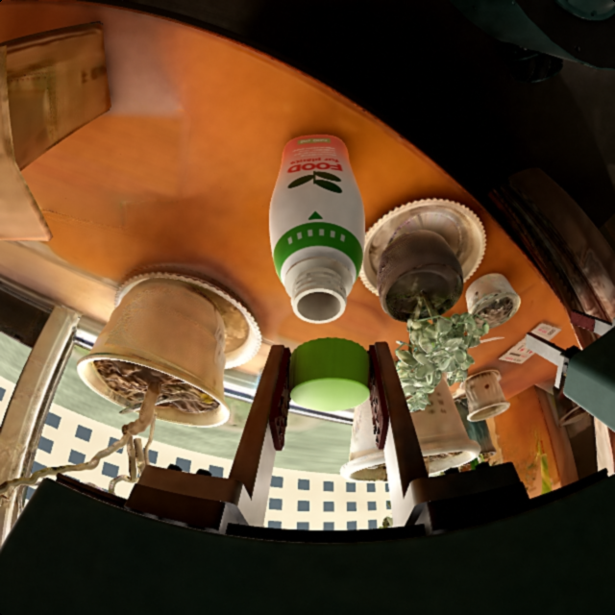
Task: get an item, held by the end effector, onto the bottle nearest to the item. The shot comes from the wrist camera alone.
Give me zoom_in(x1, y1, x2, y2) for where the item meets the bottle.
zoom_in(230, 260, 420, 450)
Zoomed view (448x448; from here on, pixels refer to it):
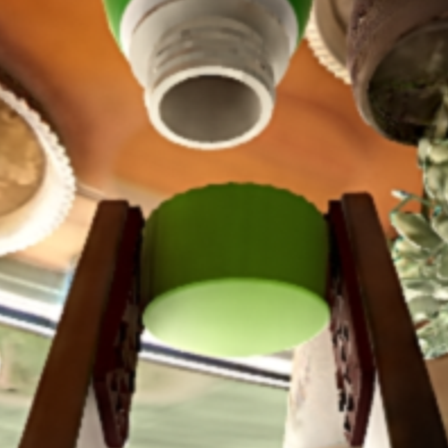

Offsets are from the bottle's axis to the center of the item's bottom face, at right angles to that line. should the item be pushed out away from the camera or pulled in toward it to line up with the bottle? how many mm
pushed out away from the camera, 2 mm

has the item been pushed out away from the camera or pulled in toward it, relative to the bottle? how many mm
pulled in toward the camera, 2 mm
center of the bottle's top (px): (210, 110)
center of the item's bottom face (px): (234, 236)
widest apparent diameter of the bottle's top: 124 px
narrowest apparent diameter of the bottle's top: 83 px
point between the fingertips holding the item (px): (236, 239)
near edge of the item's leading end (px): (235, 181)
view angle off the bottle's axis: 49 degrees
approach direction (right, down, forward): [0.01, -0.75, 0.66]
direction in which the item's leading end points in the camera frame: [0.02, -0.74, 0.67]
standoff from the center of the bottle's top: 30 mm
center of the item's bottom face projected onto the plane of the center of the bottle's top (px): (230, 104)
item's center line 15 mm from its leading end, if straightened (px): (237, 317)
